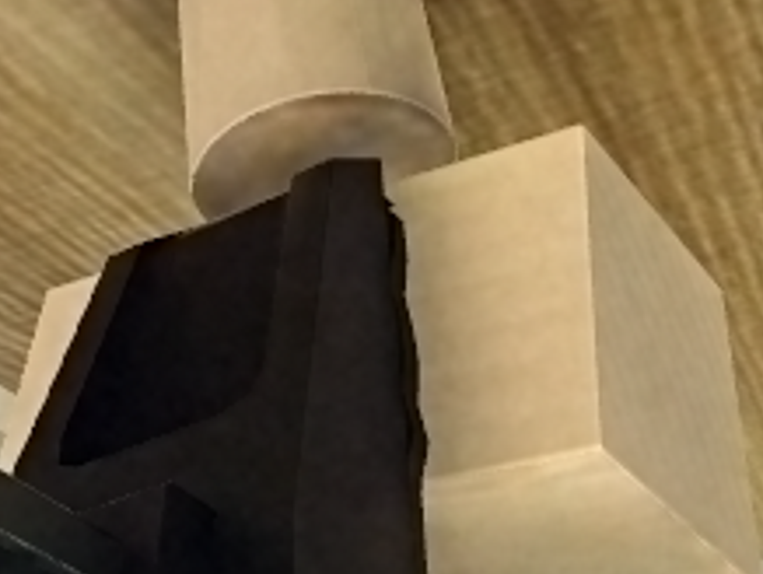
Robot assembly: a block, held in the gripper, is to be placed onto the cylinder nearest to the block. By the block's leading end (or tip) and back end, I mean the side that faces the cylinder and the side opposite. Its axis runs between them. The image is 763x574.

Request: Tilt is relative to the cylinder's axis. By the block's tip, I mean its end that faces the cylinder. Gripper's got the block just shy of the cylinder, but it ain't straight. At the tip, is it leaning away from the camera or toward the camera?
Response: Away

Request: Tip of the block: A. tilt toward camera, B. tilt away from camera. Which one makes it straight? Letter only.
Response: A

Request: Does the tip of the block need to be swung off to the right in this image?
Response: No.

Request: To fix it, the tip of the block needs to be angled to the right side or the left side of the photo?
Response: It needs to be angled to the left side.

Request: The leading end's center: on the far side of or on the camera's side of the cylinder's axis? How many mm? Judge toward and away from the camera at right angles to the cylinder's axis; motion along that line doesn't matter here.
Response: 0 mm

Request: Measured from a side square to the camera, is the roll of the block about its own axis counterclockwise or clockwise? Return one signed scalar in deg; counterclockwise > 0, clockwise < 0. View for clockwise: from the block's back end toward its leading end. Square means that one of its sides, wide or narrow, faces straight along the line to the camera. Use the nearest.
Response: +36

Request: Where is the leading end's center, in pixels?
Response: (376, 288)

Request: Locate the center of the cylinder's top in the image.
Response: (327, 179)

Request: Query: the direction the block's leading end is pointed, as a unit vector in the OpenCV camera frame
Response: [0.05, -0.71, 0.71]

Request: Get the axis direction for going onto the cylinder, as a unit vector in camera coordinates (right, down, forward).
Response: [-0.19, -0.71, 0.68]

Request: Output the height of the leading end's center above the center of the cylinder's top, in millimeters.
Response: 14 mm

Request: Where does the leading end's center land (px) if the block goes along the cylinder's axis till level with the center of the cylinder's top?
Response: (357, 174)

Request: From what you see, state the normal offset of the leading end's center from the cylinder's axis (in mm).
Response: 3 mm
